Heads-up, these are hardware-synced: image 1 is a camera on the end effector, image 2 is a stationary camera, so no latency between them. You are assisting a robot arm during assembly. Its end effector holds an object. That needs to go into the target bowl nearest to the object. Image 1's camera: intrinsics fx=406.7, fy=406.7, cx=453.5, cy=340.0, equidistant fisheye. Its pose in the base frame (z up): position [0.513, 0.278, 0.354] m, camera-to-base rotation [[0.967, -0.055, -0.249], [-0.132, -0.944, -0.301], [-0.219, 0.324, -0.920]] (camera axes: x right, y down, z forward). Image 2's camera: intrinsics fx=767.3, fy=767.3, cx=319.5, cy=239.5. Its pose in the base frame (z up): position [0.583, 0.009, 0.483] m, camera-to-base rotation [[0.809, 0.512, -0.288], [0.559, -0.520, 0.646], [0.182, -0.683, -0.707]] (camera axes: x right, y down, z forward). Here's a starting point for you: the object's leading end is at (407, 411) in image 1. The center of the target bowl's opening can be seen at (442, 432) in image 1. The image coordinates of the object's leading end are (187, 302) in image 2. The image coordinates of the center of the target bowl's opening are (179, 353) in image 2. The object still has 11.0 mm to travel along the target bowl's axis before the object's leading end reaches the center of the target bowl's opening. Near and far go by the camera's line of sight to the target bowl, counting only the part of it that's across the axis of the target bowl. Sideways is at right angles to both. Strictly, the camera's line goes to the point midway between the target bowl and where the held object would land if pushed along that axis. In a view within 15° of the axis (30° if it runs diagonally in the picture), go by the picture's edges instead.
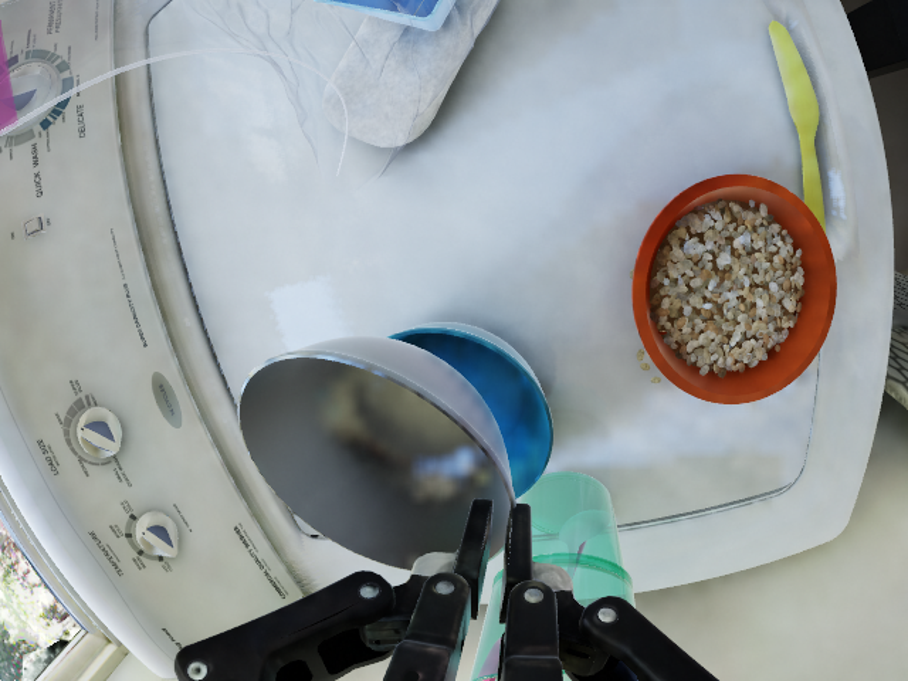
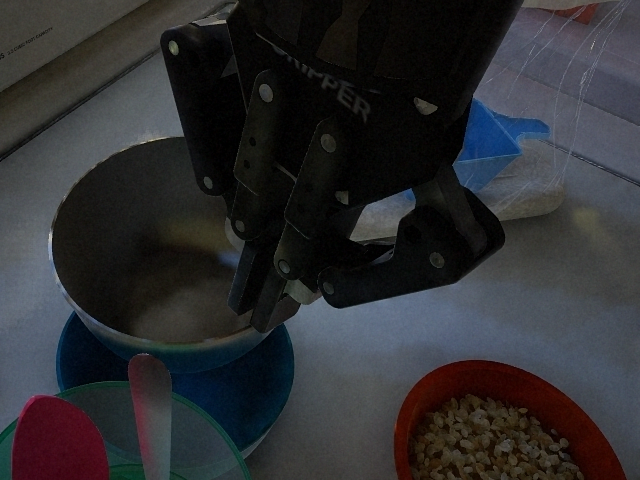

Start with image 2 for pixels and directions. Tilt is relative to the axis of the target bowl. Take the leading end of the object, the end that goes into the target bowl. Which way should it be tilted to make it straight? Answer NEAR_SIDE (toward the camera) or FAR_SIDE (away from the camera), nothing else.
NEAR_SIDE

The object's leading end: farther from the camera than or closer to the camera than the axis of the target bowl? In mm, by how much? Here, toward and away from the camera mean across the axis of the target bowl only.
farther, 22 mm

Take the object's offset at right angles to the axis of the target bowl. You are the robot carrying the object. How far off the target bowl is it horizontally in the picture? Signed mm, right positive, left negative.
+1 mm

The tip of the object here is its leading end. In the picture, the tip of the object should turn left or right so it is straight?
left
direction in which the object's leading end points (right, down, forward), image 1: [0.28, -0.45, 0.85]
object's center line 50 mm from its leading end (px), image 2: (176, 232)
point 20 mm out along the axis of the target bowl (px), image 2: (181, 327)
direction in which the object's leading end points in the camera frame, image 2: [-0.04, 0.65, 0.76]
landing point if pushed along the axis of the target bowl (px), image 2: (186, 316)
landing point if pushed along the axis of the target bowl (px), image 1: (414, 400)

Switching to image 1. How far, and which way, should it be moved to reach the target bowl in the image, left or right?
20 mm right
